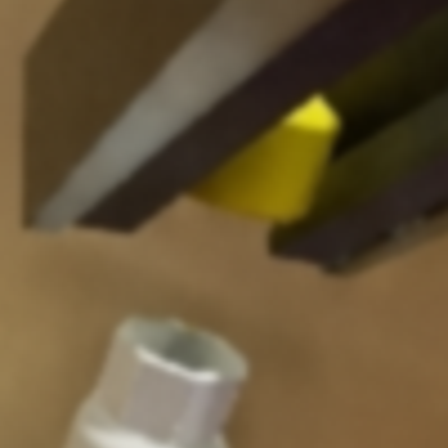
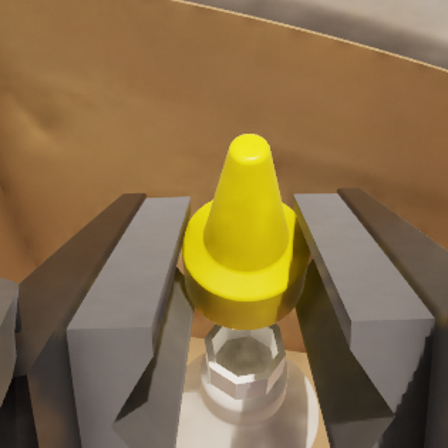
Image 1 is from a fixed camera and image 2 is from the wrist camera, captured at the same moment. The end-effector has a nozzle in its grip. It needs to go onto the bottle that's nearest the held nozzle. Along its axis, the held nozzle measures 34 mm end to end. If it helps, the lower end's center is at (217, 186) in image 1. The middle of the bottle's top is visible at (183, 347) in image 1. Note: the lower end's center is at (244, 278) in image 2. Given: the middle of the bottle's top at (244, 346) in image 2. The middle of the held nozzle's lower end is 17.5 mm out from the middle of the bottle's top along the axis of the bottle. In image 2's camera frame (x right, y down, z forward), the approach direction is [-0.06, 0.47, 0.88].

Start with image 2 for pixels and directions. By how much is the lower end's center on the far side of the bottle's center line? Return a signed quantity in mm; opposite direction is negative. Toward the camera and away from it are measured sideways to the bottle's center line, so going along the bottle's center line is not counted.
4.4
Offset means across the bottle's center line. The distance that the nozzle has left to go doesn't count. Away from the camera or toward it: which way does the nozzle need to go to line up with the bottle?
toward
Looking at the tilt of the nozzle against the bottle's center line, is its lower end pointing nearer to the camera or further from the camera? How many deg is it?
0°
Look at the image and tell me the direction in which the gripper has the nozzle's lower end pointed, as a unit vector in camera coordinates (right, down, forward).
[-0.06, 0.47, 0.88]
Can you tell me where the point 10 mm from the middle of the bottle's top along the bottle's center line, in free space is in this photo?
(245, 322)
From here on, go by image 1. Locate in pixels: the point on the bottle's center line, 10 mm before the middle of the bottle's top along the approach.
(212, 265)
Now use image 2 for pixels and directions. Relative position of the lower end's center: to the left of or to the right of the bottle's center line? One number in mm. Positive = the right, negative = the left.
-0.4
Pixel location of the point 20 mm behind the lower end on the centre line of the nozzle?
(247, 209)
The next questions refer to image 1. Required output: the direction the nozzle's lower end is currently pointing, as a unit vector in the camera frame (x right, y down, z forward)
[-0.35, 0.82, 0.46]
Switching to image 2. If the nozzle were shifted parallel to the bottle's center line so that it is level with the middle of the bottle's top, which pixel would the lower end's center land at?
(243, 325)
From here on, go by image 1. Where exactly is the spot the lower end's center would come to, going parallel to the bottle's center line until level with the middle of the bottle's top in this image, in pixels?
(167, 329)
